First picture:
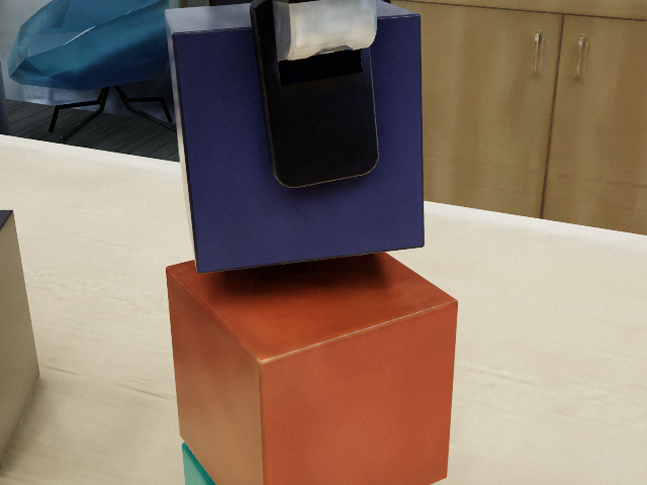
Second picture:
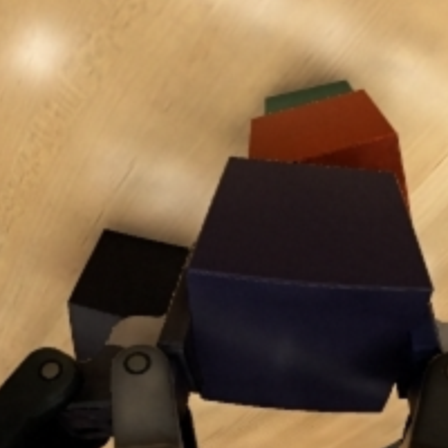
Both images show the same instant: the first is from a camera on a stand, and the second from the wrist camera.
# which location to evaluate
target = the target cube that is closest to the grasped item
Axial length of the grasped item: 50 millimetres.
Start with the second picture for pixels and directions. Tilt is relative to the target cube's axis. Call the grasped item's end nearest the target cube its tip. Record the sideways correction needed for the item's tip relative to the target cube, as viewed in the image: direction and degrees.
Left, 6°

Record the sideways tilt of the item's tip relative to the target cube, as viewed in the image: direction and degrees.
Right, 6°

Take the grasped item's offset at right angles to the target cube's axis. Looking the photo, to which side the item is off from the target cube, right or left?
Left

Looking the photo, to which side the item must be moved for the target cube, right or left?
Right

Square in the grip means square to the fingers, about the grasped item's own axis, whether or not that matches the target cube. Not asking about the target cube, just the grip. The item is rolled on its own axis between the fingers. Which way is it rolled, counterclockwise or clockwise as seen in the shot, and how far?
Clockwise, 6°

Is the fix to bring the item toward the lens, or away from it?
Away from the lens, 3 mm.

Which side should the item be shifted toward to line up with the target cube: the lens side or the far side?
the far side

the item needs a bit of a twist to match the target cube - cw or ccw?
ccw

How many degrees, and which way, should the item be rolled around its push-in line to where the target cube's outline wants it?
20° counterclockwise.
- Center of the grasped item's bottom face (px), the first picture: (295, 226)
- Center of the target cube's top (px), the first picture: (306, 282)
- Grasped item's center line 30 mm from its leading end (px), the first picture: (286, 101)
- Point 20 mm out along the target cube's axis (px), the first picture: (306, 202)
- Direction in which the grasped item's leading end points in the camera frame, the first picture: [0.05, 0.94, 0.34]
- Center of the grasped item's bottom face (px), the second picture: (304, 232)
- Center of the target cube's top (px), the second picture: (338, 217)
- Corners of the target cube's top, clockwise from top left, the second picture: (244, 173), (398, 131), (417, 251), (286, 287)
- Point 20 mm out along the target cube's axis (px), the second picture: (349, 253)
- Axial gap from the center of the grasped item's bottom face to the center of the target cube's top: 9 mm
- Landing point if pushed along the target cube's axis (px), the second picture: (302, 217)
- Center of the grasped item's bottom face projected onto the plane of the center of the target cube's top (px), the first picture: (295, 258)

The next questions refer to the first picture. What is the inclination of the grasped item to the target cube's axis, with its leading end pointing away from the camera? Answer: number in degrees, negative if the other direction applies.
-6

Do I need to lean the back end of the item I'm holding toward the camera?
Yes.

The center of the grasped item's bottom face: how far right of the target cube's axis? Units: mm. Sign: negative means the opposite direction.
-3

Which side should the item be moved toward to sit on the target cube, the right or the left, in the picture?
right
